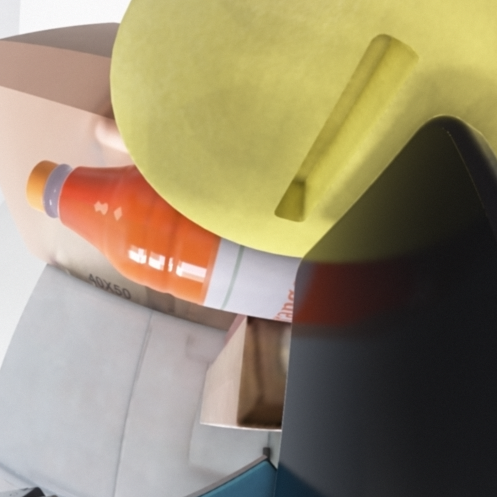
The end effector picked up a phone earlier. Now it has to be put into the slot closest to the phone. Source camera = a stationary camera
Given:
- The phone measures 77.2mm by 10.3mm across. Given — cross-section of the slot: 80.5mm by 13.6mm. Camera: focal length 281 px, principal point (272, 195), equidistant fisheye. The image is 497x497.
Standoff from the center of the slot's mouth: 19.2 mm
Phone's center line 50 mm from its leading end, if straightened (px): (372, 404)
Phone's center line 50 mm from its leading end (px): (371, 404)
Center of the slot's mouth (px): (331, 152)

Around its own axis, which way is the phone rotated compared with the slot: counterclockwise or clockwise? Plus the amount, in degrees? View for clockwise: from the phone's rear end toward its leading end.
Clockwise, 0.5°

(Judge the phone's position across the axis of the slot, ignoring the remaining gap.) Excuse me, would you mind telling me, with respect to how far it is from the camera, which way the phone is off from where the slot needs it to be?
Too far from the camera
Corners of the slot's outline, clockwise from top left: (377, 28), (423, 54), (302, 223), (271, 215)
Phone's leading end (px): (362, 208)
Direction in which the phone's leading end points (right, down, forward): [0.10, -0.77, 0.63]

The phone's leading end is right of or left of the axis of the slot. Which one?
Right

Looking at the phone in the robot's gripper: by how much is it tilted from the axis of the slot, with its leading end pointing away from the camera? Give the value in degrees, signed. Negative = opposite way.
+0.1
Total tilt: 0.2°
